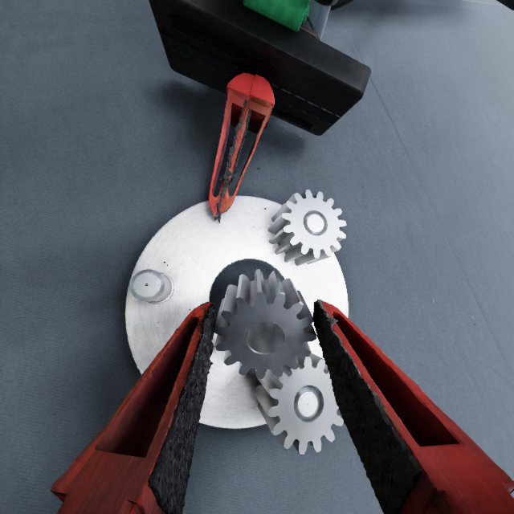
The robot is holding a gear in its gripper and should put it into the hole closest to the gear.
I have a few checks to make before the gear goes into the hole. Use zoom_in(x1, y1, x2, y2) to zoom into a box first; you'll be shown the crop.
zoom_in(120, 220, 320, 420)
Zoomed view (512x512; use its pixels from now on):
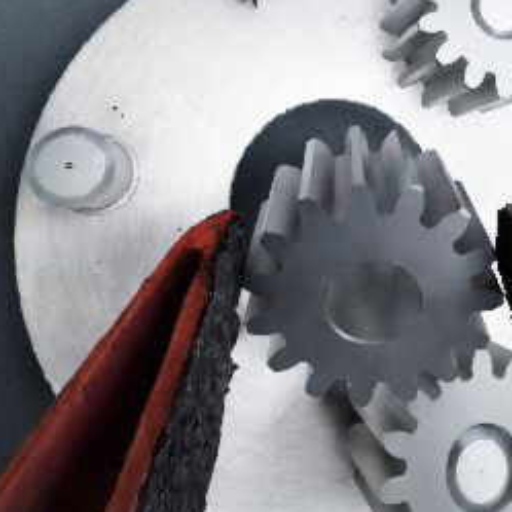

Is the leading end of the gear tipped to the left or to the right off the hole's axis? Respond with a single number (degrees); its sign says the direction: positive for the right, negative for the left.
+12

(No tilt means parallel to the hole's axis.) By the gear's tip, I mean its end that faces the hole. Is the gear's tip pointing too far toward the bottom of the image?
No

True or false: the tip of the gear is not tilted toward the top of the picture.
False

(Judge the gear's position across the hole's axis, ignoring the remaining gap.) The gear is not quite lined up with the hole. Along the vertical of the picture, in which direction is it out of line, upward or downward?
Downward

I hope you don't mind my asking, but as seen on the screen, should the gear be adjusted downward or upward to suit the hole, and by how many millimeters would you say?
Upward, 4.0 mm

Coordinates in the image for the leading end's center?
(365, 223)

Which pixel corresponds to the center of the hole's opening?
(338, 203)

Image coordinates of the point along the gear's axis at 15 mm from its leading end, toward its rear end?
(369, 265)

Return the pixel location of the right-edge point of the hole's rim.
(436, 203)

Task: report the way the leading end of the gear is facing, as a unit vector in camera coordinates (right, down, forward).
[-0.03, -0.28, 0.96]

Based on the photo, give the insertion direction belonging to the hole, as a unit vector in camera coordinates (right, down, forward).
[-0.25, 0.20, 0.95]

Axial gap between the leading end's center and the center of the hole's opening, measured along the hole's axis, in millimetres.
Hard to tell when looking along the axis: probably 13 to 28 mm. A side view would help.

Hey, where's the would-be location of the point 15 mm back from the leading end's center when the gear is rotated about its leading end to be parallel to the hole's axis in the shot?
(388, 225)

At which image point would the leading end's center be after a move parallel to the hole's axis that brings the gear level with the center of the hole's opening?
(342, 220)
